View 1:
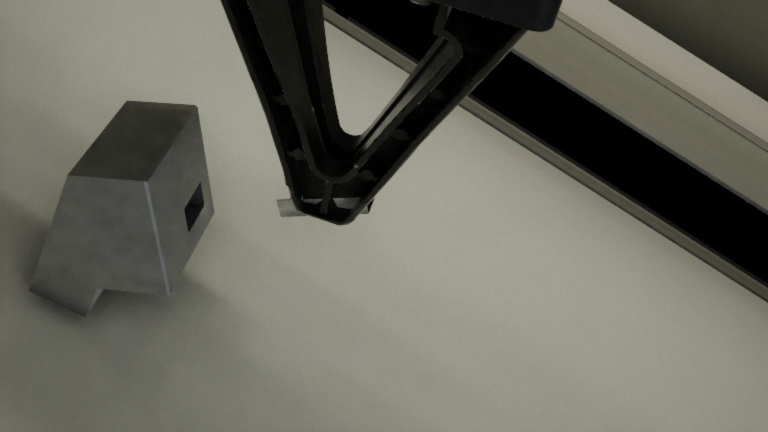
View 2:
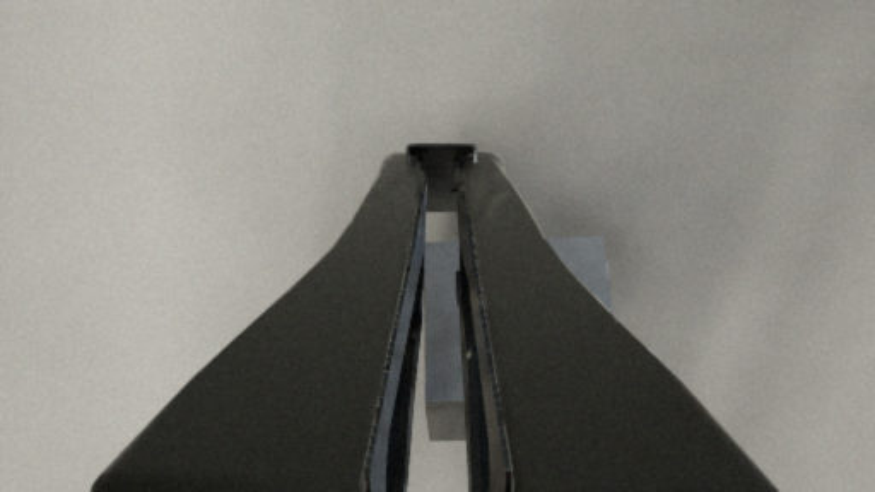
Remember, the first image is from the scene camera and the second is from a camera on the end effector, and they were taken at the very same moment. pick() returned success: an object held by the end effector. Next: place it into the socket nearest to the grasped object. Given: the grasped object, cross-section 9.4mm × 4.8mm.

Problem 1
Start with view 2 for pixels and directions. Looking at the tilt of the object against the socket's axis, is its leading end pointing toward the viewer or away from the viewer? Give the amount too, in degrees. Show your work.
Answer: Leading end at (444,224)
20 mm back along its center line: (441,163)
If it were straight, that would be at (439,144)
The difference has a component of 17.8 px toward the viewer
At about 6.05 px/mm, that's 17.8 / 6.05 = 2.9 mm
Its back end leans asin(2.9 / 20) = 8° that way, so its leading end points away from the viewer
Answer: 8° away
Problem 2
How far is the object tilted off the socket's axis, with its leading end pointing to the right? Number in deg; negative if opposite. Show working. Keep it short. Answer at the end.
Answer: Leading end at (444,224)
20 mm back along its center line: (441,163)
If it were straight, that would be at (439,144)
The difference has a component of 2.0 px to the right
At about 7.5 px/mm, that's 2.0 / 7.5 = 0.3 mm
Its back end leans asin(0.3 / 20) = 1° that way, so its leading end points to the left
Answer: -1
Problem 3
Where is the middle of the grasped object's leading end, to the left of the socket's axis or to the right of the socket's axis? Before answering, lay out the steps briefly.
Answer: Leading end at (444,224), socket at (488,286)
Gap along the axis ≈ 19.6 mm
Pushed straight in, it lands at (447,285)
Its miss has a component of 41.0 px to the left
Scale that way ≈ 5.92 px/mm
Offset = 41.0 / 5.92 = 6.9 mm
Answer: left
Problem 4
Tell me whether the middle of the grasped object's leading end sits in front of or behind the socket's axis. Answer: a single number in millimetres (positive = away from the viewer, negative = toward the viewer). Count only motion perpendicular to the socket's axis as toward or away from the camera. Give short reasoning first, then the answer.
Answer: View 2: leading end at (444,224), socket at (488,286)
View 1: leading end at (284,198), socket at (194,207)
Let g be the gap along the axis, d the offset away from view 2's camera, and s the offset to the right in view 2
s ≈ -6.9 mm
In view 2 it looks 9.4 mm out along the axis: 0.48 g + 0.88 d + 0.04 s = 9.4
In view 1 it looks 20.4 mm out along the axis: 0.94 g + 0.2 d - 0.28 s = 20.4
Solving: g = 19.6 mm, d = 0.3 mm
Answer: 0.3
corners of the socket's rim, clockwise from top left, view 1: (200,181), (204,205), (188,233), (184,209)
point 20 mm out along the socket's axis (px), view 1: (278,213)
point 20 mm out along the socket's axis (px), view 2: (489,223)
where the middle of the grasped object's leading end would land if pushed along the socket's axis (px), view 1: (204,192)
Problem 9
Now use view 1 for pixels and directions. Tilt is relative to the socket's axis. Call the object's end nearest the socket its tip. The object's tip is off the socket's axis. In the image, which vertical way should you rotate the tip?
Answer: Up
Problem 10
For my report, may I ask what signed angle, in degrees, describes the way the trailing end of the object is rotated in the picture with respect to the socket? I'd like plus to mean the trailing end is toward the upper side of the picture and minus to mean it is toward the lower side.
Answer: +6°
